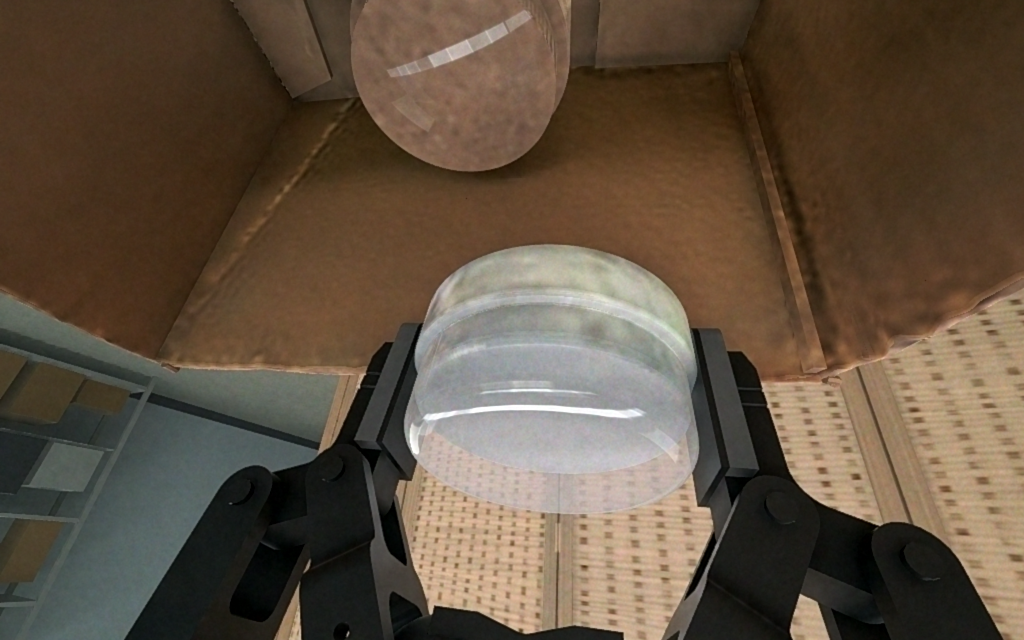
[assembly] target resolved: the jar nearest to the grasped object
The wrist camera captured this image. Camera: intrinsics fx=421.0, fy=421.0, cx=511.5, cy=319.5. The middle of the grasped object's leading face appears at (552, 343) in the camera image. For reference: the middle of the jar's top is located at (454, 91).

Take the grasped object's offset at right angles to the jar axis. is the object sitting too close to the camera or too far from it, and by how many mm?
too far from the camera, 24.3 mm

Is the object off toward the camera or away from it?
away

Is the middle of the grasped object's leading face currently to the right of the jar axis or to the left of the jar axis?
right

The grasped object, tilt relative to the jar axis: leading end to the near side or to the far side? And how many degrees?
far side, 11 degrees

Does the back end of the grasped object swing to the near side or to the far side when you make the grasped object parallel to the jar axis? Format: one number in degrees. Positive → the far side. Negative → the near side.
11
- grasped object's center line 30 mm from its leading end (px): (545, 445)
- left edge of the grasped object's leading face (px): (427, 322)
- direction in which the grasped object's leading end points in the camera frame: [0.12, -0.76, 0.64]

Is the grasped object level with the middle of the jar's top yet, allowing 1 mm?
no
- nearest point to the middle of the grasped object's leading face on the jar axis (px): (411, 278)
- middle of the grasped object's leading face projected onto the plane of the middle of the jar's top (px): (558, 170)
